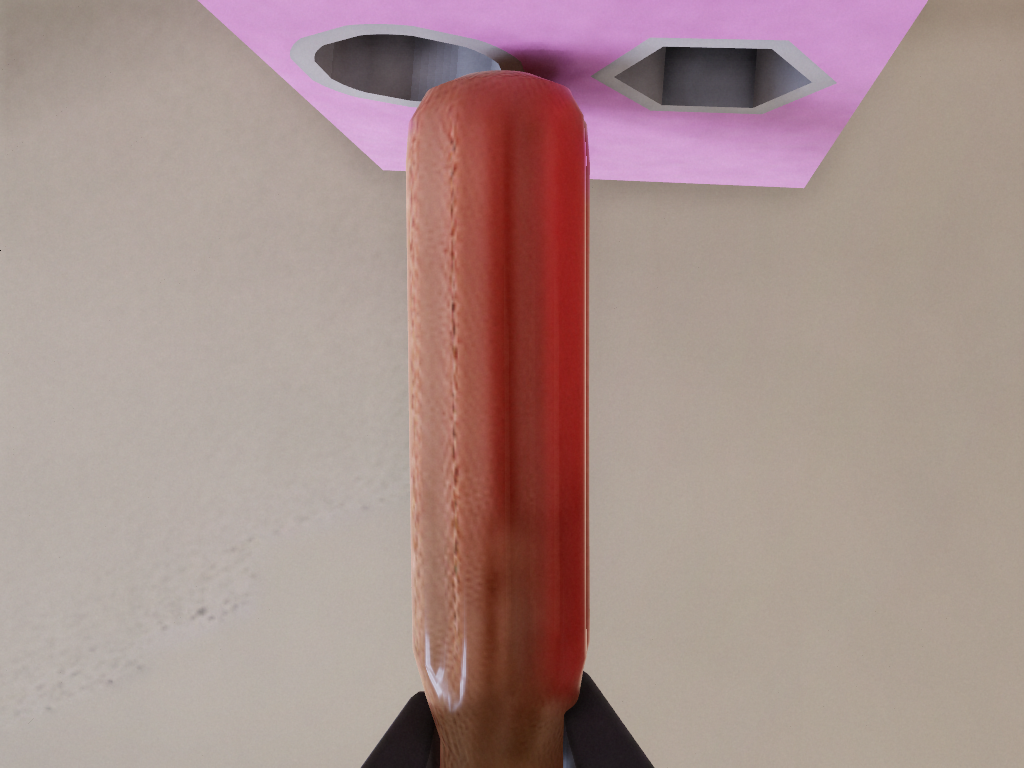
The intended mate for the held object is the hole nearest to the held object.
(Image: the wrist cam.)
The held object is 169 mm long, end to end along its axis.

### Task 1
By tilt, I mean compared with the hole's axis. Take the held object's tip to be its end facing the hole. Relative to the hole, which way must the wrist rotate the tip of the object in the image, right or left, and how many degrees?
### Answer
Right, 5 degrees
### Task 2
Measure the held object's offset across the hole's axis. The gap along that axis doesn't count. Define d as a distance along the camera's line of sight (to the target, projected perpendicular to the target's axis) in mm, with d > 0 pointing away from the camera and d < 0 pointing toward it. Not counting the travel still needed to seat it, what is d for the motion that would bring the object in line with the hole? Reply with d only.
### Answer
4
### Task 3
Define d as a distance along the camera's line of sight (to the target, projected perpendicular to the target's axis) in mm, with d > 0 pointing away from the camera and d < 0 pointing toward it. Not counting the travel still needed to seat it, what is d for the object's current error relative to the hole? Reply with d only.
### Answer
-4
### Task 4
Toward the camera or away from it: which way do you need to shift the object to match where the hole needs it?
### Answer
Away
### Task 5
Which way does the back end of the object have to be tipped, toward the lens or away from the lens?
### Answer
Toward the lens
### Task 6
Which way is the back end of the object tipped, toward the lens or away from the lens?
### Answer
Away from the lens
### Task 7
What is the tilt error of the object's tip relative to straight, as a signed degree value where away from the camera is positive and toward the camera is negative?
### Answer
-5°
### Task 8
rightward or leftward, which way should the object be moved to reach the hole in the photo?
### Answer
leftward
